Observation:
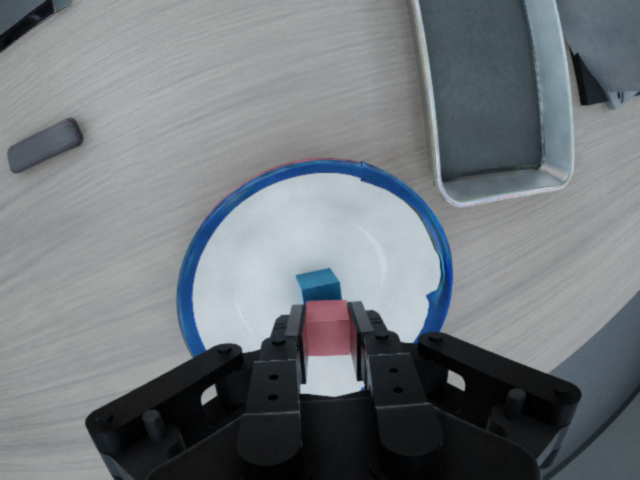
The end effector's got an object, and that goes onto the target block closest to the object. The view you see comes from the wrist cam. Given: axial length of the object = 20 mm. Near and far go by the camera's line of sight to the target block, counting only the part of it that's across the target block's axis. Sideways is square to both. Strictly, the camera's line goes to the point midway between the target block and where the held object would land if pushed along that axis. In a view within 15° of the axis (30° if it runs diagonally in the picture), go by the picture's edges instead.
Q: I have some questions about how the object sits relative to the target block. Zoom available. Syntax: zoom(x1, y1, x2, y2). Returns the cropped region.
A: zoom(270, 260, 380, 370)
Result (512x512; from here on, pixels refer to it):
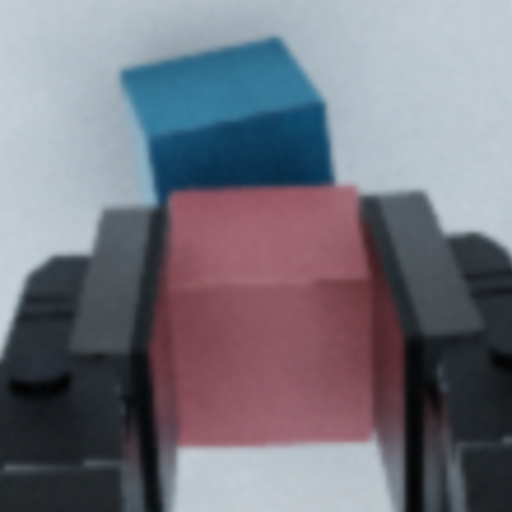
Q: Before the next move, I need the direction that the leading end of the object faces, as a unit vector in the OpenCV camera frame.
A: [-0.01, -0.29, 0.96]
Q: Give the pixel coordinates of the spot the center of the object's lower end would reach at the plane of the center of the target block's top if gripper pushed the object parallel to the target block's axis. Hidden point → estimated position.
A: (258, 247)
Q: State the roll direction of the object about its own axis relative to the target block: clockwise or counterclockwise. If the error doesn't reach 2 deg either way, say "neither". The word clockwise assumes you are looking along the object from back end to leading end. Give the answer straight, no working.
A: Clockwise
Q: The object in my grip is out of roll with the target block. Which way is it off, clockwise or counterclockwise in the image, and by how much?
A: Clockwise, by 5.7°.
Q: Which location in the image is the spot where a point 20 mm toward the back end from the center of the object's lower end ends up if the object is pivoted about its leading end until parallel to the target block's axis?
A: (314, 362)
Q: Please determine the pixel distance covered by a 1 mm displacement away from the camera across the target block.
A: 7.8
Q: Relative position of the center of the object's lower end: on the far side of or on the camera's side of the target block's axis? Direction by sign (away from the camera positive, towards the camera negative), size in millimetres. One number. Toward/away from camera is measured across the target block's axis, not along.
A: 6
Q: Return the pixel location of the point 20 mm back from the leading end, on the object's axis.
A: (272, 366)
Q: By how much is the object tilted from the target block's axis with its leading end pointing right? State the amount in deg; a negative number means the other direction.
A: 11.4
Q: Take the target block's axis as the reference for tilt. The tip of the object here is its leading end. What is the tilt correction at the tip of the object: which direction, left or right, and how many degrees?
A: Left, 11.4°
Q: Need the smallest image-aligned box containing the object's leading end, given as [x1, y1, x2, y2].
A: [170, 182, 358, 343]
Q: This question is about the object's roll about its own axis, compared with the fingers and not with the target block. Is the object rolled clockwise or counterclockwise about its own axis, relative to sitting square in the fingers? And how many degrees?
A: Clockwise, 0.8 deg
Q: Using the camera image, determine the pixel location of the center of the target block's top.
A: (248, 200)
